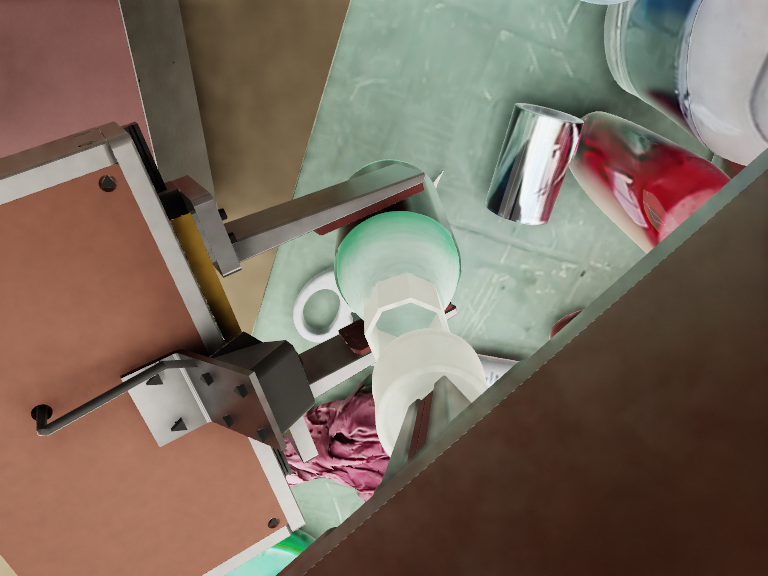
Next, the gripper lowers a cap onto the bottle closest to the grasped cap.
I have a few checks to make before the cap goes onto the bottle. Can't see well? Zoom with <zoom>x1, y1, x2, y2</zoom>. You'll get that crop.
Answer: <zoom>340, 260, 540, 460</zoom>
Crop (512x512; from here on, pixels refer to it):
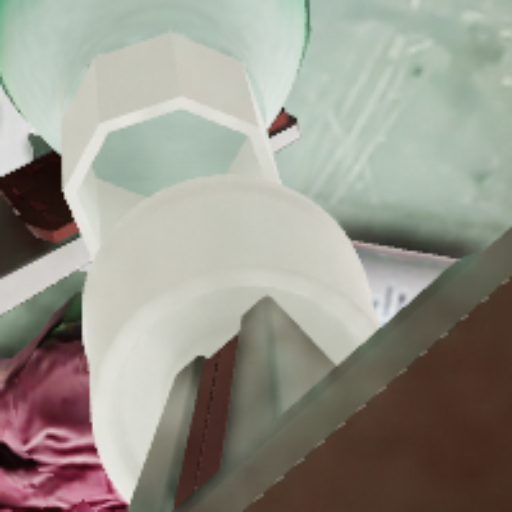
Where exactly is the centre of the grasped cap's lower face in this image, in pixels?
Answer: [223, 306]
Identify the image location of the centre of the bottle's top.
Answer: [174, 194]
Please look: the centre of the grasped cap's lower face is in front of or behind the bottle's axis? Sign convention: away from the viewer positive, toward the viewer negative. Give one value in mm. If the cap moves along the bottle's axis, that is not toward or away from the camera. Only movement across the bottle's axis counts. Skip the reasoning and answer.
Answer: 5.4
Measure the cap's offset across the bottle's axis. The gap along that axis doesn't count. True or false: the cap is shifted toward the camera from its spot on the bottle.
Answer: False
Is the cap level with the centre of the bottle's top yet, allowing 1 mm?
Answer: no
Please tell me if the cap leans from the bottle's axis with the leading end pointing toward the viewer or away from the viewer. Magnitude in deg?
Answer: away, 13°
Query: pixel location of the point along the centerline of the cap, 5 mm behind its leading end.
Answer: [227, 324]
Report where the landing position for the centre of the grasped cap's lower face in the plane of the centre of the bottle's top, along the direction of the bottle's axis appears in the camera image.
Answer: [209, 228]
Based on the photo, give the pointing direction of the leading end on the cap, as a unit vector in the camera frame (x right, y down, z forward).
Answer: [-0.02, -0.24, 0.97]
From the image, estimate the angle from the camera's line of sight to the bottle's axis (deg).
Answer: 32°
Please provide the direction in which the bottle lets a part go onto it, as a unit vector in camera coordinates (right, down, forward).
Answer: [-0.04, -0.46, 0.89]
